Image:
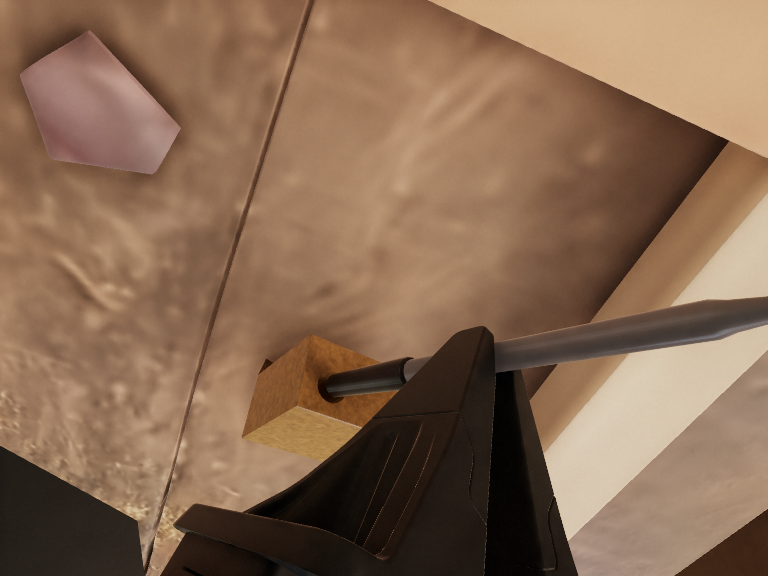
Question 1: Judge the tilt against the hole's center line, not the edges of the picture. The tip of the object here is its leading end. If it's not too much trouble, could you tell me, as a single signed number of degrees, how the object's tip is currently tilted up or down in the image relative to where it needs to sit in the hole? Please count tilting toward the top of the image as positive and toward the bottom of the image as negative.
+11°

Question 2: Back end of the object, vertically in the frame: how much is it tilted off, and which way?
11°, down

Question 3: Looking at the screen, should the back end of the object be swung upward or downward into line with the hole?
upward
